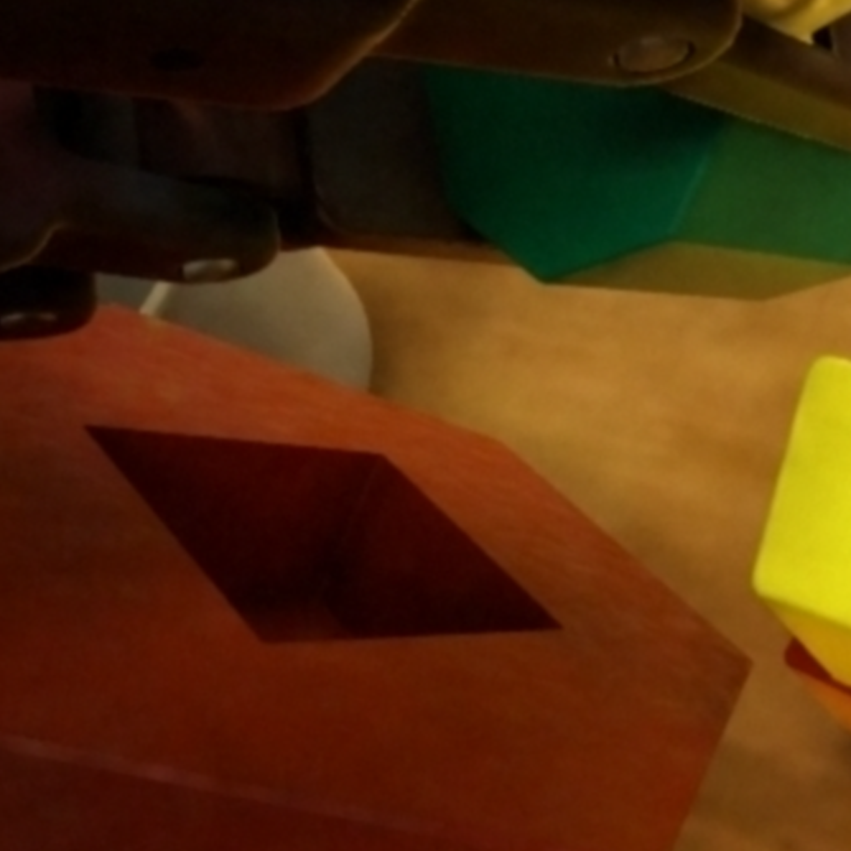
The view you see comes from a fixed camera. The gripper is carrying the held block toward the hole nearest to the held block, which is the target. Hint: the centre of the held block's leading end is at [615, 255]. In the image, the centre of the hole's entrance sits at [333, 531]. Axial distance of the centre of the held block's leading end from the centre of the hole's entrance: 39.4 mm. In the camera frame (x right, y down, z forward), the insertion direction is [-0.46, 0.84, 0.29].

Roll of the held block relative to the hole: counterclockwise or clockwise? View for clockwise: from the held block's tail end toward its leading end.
Counterclockwise
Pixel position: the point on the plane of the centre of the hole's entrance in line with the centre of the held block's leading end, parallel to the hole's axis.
[466, 566]
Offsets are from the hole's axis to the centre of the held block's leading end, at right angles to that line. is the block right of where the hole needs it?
yes
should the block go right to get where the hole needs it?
no
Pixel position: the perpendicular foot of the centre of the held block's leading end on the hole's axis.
[480, 198]
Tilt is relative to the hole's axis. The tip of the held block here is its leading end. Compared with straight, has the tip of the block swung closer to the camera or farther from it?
farther
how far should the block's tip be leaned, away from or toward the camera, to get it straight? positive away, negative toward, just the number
-7°
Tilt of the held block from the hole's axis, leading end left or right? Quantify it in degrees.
Right, 1°
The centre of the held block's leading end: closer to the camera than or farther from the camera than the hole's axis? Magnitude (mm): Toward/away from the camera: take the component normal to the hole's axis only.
Farther, 5.3 mm
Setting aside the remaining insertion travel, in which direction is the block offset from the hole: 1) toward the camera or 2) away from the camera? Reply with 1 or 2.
2
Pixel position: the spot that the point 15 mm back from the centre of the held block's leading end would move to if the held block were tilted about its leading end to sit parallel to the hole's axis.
[678, 123]
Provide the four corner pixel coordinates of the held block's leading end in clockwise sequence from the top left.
[427, 192], [665, 227], [773, 309], [547, 293]
